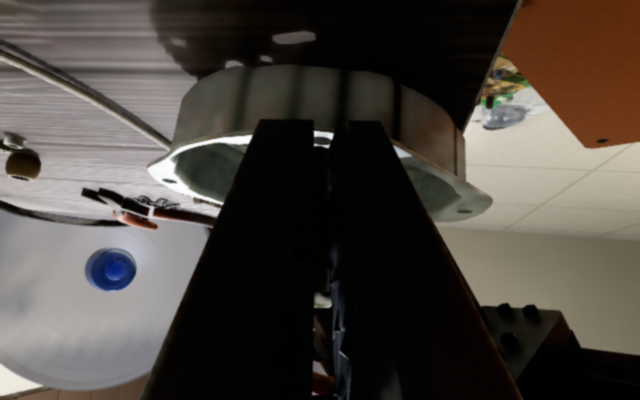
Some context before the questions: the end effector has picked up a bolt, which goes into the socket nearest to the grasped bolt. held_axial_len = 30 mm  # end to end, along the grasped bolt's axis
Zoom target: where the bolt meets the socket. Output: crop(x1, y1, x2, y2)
crop(240, 90, 460, 310)
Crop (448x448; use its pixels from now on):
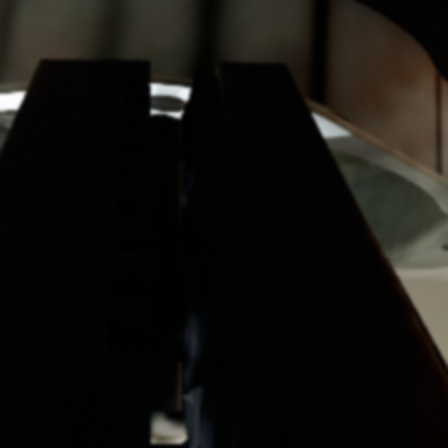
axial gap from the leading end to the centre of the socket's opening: 2.9 mm

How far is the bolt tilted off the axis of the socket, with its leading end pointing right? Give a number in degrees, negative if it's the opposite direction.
-5
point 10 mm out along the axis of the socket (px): (155, 199)
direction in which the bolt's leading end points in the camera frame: [0.01, -0.97, 0.23]

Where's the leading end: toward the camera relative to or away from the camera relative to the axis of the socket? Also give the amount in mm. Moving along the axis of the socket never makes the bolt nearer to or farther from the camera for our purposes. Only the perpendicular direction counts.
toward, 3.3 mm

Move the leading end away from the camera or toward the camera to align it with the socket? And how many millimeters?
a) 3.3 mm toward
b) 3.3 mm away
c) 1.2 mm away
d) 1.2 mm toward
b
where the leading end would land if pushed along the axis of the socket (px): (163, 90)
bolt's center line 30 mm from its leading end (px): (157, 440)
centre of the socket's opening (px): (165, 103)
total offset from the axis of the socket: 3.3 mm
